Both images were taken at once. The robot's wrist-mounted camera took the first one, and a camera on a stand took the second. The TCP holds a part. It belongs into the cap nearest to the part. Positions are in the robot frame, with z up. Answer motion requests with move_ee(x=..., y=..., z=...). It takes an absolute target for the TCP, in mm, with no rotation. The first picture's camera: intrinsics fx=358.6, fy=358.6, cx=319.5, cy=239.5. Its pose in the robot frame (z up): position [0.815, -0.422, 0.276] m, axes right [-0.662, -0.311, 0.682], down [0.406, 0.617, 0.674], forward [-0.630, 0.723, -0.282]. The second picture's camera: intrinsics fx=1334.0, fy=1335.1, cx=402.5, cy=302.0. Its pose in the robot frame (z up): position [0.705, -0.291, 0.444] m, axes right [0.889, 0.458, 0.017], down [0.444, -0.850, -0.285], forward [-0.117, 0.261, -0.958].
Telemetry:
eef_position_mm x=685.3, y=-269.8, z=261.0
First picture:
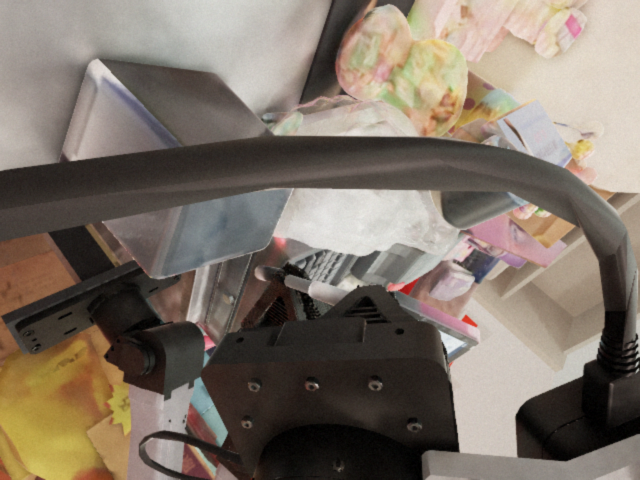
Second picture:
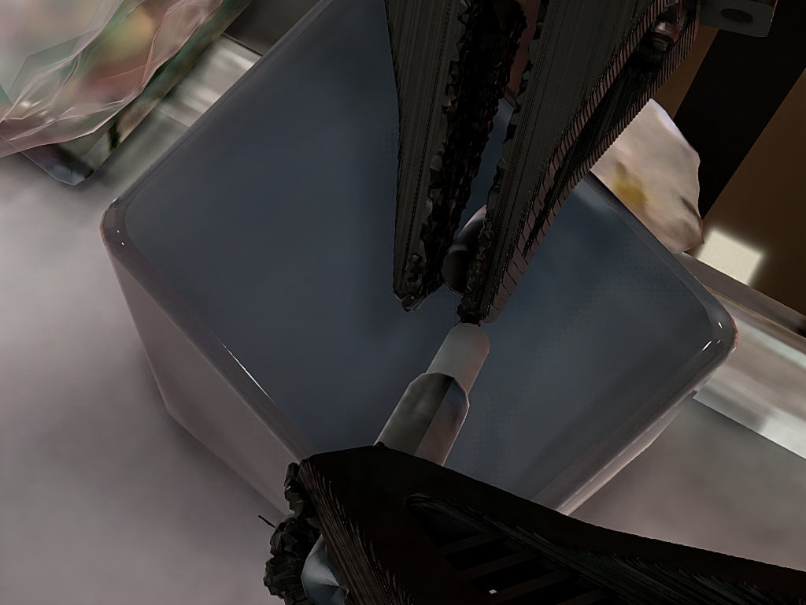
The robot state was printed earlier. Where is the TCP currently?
x=685.3, y=-269.8, z=261.0
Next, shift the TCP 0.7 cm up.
move_ee(x=685.3, y=-269.8, z=268.0)
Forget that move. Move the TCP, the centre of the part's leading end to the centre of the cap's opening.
move_ee(x=678.0, y=-254.8, z=250.8)
